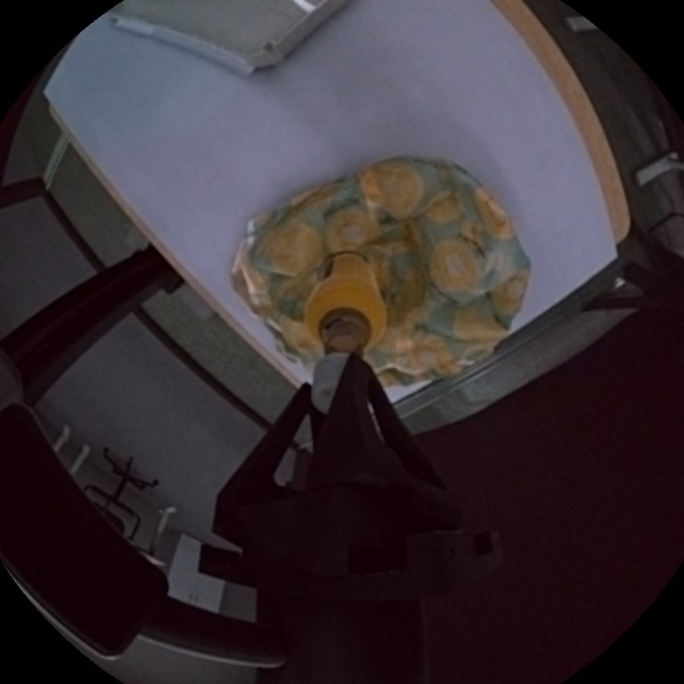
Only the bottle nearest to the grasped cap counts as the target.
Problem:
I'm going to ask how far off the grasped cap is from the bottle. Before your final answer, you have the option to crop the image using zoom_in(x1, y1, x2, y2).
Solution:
zoom_in(270, 300, 370, 400)
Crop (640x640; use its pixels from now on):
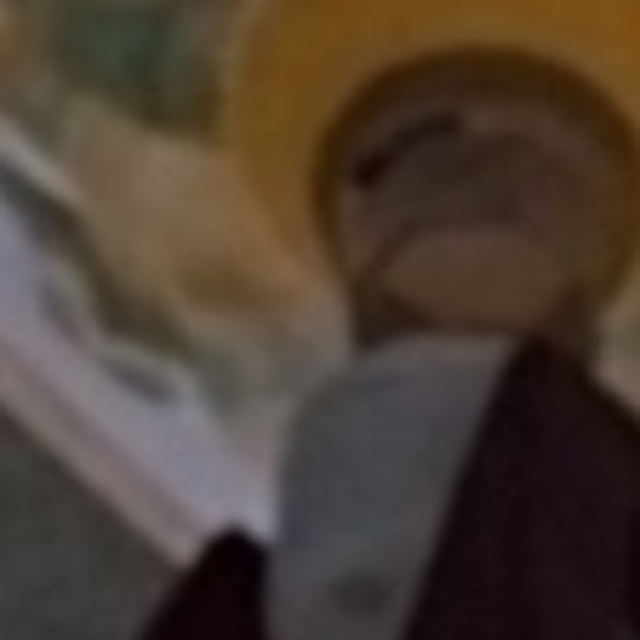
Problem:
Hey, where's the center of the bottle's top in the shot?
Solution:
(475, 325)
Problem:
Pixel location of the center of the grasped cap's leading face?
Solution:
(463, 468)
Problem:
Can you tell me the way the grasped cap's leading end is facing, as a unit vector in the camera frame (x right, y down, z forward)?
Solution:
[0.03, -0.65, 0.76]
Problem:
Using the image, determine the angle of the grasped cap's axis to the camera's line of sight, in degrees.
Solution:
47.0
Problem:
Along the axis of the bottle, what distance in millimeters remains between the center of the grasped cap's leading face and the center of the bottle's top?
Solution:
21 mm
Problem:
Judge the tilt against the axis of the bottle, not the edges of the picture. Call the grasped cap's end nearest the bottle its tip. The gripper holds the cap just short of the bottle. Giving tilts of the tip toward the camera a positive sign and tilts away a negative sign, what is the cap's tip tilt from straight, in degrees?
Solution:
+8.3°
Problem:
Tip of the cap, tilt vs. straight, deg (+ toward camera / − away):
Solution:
8.3°
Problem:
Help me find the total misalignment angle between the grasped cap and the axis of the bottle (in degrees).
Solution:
8.4
